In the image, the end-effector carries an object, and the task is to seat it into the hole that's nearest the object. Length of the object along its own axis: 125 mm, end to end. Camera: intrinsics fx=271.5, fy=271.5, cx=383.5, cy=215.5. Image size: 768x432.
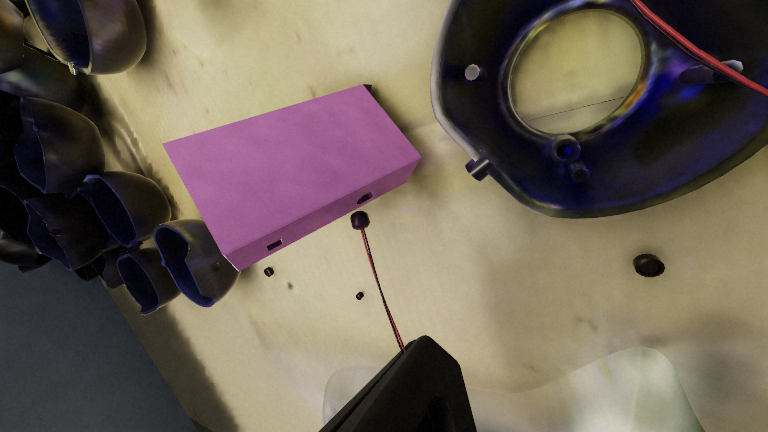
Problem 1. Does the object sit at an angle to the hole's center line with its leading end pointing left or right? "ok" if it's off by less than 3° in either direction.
right
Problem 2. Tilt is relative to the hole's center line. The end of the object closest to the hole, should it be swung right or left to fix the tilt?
It should be swung left.
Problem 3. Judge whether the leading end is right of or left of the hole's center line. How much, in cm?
left, 0.55 cm
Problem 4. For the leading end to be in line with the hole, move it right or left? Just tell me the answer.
right
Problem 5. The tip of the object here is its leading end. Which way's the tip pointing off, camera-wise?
Away from the camera.
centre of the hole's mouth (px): [365, 197]
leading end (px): [358, 213]
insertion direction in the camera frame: [-0.57, -0.79, 0.21]
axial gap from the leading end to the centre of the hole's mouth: 0.37 cm
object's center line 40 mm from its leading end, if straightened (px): [428, 313]
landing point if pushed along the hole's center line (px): [352, 205]
